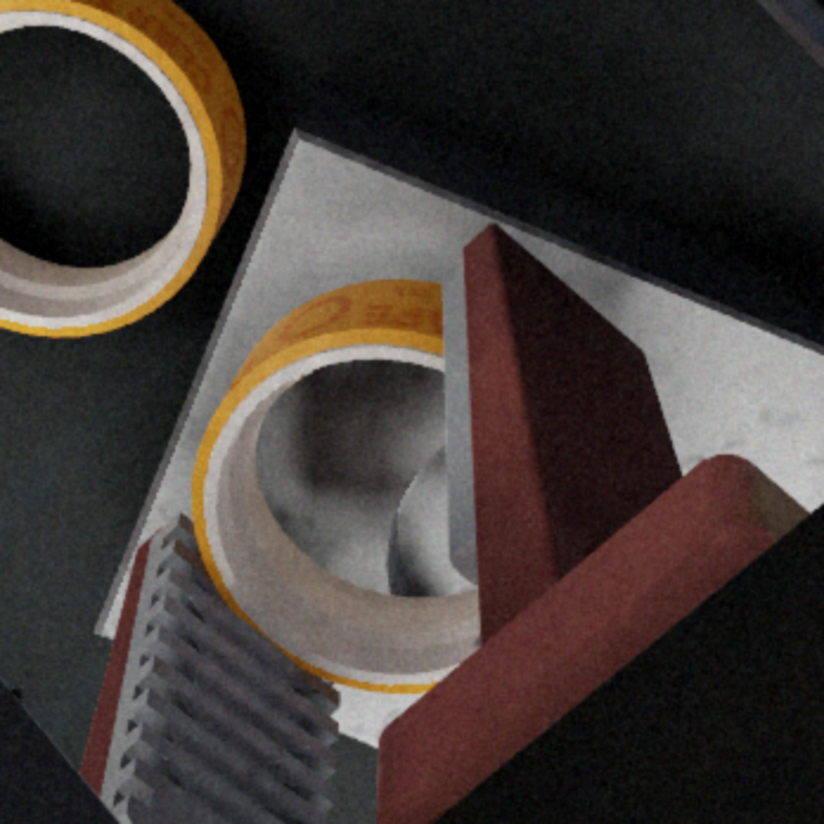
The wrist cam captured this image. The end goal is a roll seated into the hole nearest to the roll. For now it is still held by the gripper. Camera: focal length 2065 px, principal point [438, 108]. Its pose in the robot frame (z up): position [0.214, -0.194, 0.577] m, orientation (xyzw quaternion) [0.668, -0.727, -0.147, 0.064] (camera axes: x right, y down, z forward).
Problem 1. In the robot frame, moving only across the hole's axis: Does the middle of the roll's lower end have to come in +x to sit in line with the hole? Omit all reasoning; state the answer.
no
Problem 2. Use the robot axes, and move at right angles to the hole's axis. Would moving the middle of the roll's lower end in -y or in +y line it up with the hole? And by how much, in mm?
13.3 mm -y
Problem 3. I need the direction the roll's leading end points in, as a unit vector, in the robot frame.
[-0.04, -0.03, -1.00]
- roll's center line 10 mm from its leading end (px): [391, 501]
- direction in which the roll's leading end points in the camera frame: [0.13, -0.27, 0.95]
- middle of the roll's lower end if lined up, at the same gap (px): [568, 607]
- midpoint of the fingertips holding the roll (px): [385, 459]
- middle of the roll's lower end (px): [408, 452]
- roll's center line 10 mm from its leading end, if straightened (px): [395, 504]
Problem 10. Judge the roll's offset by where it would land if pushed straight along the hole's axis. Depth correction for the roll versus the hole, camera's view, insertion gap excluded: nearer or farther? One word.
farther
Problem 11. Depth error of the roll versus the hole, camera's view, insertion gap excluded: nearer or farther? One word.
nearer
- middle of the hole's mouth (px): [571, 574]
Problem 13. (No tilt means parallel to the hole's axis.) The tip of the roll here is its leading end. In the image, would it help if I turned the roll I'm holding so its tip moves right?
No
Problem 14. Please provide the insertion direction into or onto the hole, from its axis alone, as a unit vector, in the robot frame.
[0.00, 0.00, -1.00]
